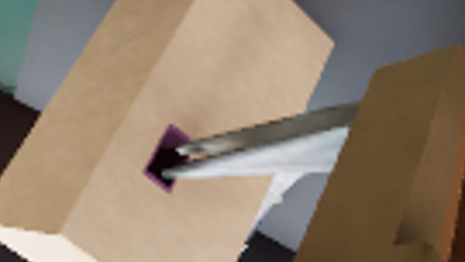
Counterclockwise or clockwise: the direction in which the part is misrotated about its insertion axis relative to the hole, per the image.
clockwise

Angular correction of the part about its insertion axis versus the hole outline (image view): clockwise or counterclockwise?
counterclockwise

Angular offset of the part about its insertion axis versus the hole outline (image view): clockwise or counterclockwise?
clockwise

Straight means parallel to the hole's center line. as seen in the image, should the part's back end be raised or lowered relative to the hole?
it should be lowered.

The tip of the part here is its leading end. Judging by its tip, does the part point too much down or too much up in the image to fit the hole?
down

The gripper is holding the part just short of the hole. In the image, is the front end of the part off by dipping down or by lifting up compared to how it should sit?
down

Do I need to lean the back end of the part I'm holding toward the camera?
Yes.
